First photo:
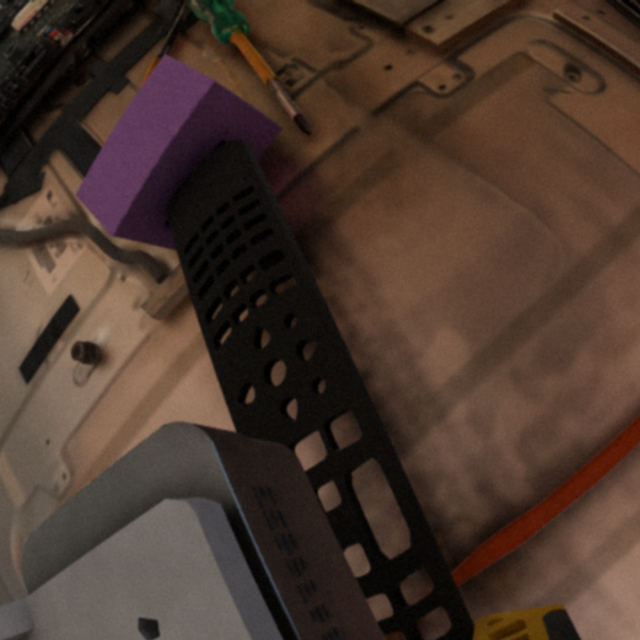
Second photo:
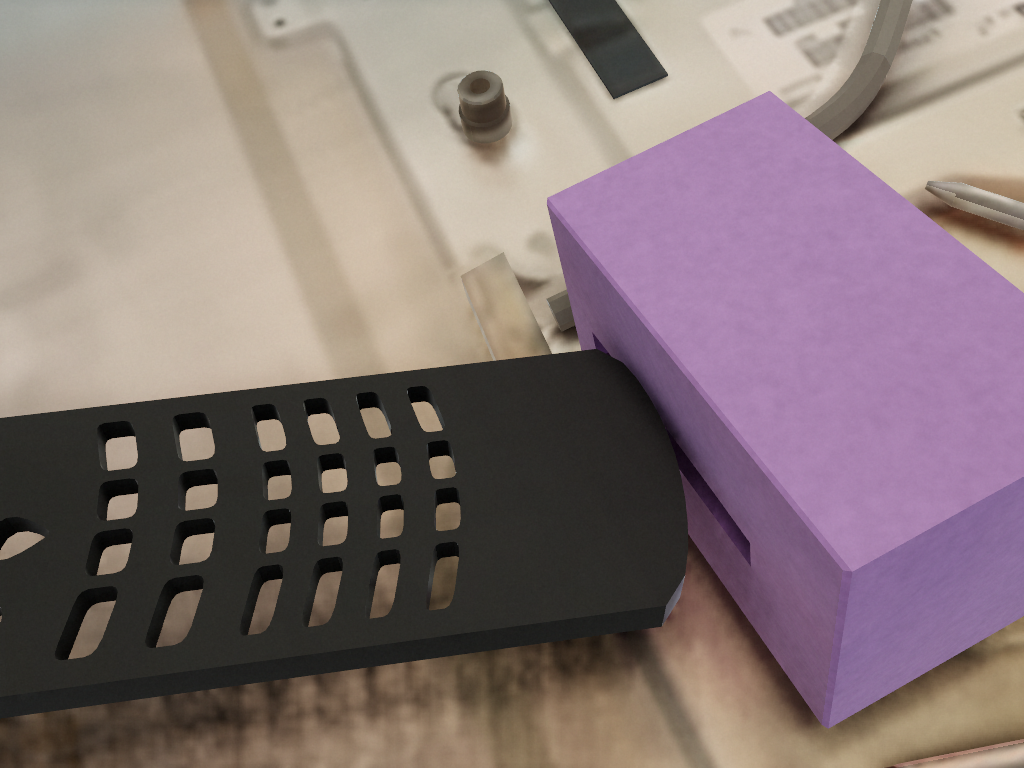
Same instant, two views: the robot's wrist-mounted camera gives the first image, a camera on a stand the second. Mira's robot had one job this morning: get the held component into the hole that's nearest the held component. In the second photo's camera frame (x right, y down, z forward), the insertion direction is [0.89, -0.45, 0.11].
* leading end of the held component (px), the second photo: (672, 467)
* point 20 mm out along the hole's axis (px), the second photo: (560, 492)
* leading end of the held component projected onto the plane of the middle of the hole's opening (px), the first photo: (197, 166)
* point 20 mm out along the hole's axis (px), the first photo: (218, 205)
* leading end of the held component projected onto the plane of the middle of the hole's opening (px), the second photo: (691, 457)
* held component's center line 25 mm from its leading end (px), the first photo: (214, 202)
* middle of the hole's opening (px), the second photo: (664, 438)
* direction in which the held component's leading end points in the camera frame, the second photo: [0.99, -0.12, 0.08]
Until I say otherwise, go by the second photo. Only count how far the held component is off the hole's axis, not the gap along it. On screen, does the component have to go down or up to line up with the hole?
Up
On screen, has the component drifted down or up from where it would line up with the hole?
Down
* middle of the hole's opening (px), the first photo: (194, 185)
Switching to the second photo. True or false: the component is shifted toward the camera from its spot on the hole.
True
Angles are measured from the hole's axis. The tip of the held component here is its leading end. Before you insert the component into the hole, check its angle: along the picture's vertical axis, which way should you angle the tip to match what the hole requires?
Up
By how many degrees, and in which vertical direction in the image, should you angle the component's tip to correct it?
20° up
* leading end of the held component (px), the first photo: (201, 169)
